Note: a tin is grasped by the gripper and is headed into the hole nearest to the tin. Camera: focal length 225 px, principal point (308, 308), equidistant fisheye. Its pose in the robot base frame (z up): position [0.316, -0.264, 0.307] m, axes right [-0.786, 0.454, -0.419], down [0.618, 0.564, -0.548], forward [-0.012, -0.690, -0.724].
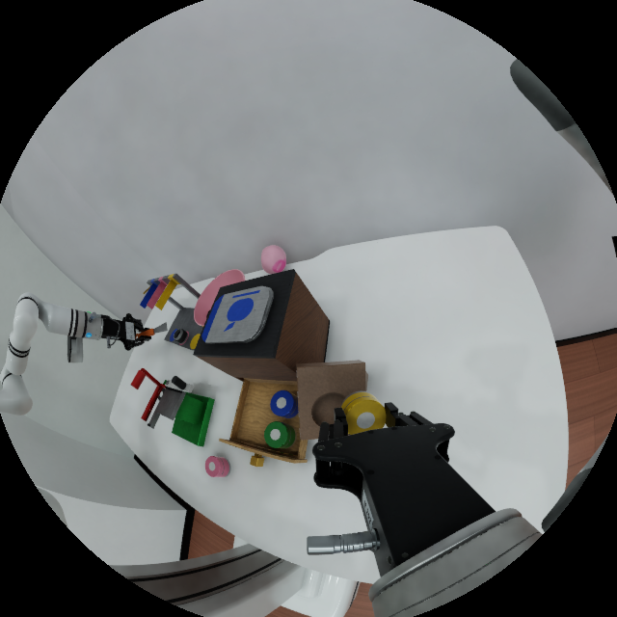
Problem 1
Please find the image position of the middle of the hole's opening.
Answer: (331, 411)

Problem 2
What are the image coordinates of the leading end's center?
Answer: (359, 408)

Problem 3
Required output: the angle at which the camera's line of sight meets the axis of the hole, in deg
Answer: 23°

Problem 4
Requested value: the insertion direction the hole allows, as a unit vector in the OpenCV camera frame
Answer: [-0.08, 0.10, 0.99]

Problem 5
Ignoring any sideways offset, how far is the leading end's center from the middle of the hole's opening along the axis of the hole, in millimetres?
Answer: Hard to tell from this far: probably 15 to 42 mm. A closer look would settle it.

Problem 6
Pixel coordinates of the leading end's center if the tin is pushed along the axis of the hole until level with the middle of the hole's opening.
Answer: (350, 399)

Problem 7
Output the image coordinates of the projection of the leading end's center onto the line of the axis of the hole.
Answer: (337, 422)

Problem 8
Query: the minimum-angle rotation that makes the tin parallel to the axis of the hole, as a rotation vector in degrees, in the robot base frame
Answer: [-1, -4, 4]

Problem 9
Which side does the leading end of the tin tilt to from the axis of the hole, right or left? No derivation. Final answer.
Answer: right

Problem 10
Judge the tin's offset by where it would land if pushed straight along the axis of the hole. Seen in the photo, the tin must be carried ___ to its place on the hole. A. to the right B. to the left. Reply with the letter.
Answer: B

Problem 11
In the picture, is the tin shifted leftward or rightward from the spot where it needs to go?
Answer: It's shifted rightward.

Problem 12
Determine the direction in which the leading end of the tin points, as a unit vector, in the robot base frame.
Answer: [0.01, -0.66, -0.75]

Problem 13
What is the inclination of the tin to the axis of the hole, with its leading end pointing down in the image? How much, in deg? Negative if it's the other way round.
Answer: -3

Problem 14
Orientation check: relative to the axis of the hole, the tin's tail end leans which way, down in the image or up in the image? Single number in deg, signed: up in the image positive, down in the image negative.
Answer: -3

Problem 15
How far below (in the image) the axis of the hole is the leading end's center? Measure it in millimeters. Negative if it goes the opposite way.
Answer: -12.4

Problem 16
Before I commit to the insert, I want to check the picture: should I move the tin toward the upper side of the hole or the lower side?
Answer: Move it toward the lower side in the picture.
